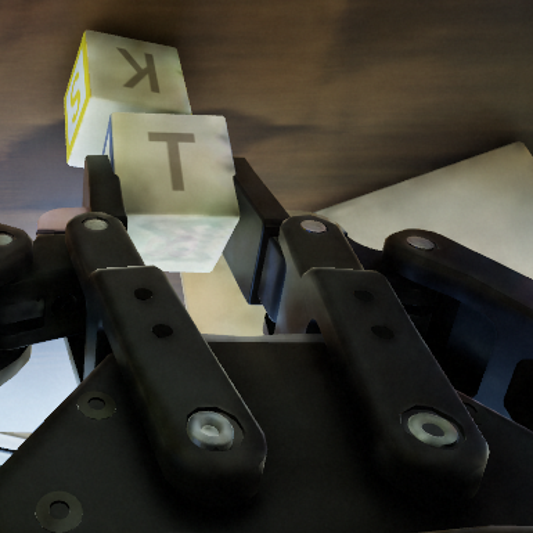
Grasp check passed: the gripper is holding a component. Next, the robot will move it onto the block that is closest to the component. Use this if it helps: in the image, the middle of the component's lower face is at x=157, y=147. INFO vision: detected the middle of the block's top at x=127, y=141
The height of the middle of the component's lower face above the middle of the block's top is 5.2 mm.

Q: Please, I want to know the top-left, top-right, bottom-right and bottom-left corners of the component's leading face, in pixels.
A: x=110, y=109, x=225, y=114, x=197, y=179, x=96, y=176

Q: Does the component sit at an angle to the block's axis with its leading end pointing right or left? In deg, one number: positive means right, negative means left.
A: 1

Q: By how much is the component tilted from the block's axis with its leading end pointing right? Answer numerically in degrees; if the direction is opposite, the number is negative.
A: 1

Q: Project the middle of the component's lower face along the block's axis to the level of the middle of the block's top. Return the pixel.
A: x=155, y=133

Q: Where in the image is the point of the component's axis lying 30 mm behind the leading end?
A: x=168, y=244

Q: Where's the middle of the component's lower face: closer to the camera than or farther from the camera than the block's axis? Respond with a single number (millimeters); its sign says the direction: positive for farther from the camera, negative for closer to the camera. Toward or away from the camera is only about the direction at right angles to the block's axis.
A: -2.0

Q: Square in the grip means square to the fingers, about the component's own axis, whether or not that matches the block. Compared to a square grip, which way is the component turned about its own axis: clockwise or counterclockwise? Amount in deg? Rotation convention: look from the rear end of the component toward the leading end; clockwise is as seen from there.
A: clockwise, 1°

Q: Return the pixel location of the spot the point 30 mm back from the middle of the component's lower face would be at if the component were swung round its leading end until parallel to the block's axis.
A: x=170, y=237

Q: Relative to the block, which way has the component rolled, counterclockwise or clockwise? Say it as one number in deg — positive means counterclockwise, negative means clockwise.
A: 9

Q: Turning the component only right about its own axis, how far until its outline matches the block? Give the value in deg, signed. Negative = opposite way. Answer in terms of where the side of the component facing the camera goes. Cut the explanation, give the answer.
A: 9

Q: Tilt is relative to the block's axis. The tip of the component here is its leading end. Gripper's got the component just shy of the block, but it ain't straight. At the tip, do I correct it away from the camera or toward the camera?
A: Away

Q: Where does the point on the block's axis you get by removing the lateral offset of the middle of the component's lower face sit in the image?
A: x=128, y=155
